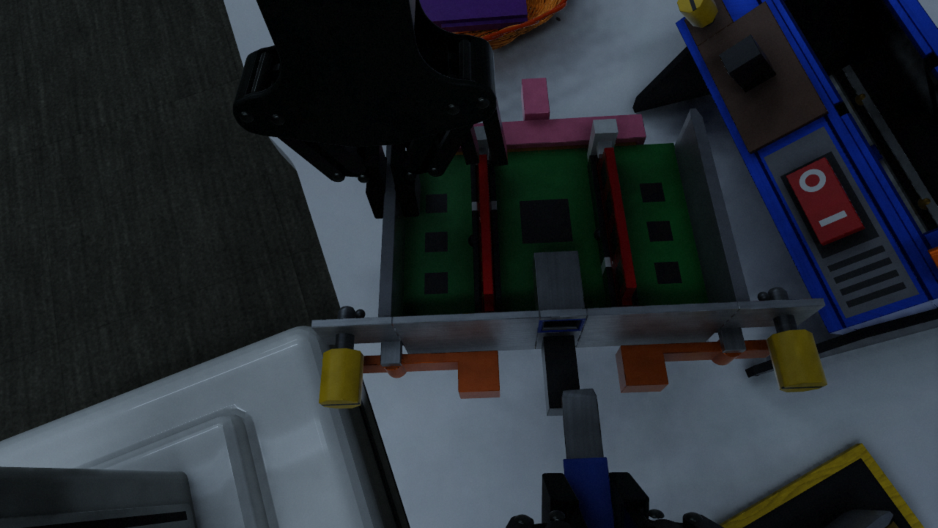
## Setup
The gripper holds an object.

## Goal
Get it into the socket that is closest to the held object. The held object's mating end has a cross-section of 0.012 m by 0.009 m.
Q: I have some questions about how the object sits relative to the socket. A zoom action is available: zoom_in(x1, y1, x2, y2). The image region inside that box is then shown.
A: zoom_in(450, 268, 710, 528)
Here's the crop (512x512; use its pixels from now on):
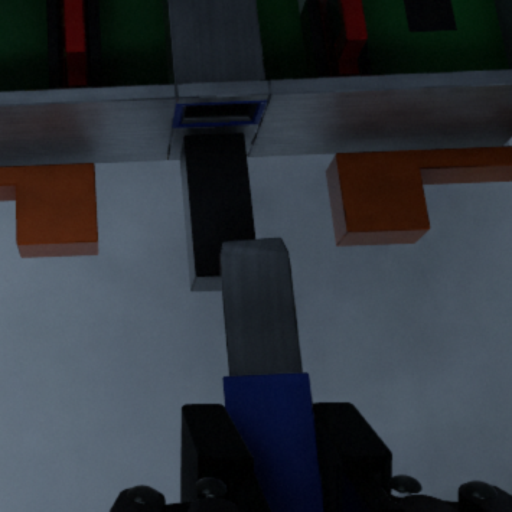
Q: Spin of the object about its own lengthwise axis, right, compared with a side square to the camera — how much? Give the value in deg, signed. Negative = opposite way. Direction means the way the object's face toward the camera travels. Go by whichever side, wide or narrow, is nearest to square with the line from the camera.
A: -2.4
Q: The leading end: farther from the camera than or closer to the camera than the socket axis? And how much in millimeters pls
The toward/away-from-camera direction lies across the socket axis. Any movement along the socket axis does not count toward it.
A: 1.9 mm closer
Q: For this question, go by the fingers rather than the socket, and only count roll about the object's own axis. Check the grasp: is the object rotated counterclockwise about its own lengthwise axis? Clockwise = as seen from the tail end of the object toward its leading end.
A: Yes
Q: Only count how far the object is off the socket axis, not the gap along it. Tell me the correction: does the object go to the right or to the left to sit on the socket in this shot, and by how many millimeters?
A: To the left, 3.9 millimeters
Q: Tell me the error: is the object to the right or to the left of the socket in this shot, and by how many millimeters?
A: To the right, 3.9 millimeters
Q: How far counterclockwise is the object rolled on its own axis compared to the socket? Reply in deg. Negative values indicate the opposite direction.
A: 10.2
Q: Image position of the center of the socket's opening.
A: [219, 114]
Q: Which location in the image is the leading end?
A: [253, 243]
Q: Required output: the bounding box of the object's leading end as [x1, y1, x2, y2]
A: [220, 235, 285, 250]
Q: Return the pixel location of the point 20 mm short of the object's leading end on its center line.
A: [265, 360]
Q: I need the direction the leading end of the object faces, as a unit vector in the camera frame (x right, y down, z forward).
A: [-0.01, -0.90, 0.45]
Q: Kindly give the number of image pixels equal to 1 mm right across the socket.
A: 5.3
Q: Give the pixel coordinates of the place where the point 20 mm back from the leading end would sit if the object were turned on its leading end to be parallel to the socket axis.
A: [265, 360]
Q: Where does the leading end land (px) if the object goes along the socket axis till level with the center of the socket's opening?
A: [239, 109]
